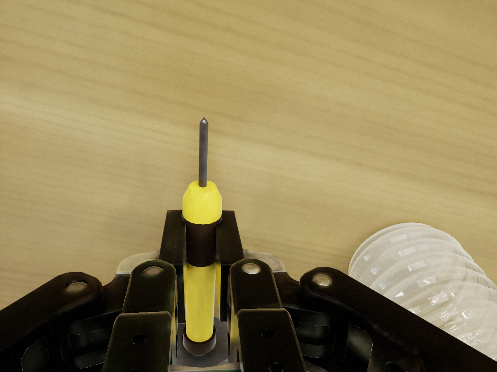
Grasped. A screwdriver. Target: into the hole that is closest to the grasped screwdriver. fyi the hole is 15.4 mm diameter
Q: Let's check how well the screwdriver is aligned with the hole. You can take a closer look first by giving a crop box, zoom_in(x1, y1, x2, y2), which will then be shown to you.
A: zoom_in(120, 212, 280, 372)
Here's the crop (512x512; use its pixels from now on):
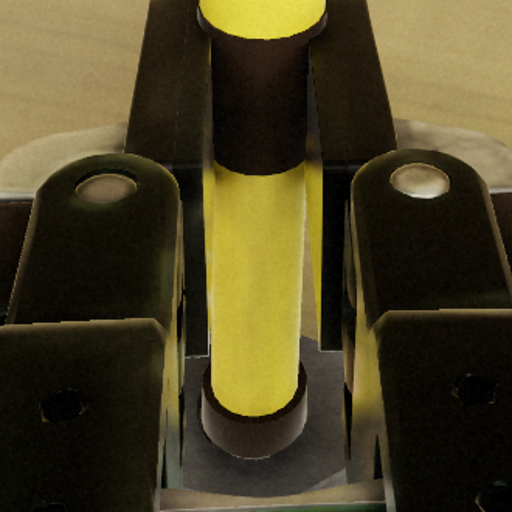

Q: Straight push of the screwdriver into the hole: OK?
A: Not yet. Move the screwdriver 5.0 mm away from the camera. Then push it straight in.
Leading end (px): [254, 427]
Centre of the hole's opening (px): [252, 408]
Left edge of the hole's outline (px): [195, 408]
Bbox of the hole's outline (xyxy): [196, 364, 308, 455]
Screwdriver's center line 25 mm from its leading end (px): [256, 293]
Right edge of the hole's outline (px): [309, 408]
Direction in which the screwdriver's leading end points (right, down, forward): [-0.07, 0.86, 0.51]
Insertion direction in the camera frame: [-0.08, 0.87, 0.49]
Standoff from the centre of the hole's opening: 2.1 mm
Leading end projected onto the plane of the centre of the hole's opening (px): [253, 438]
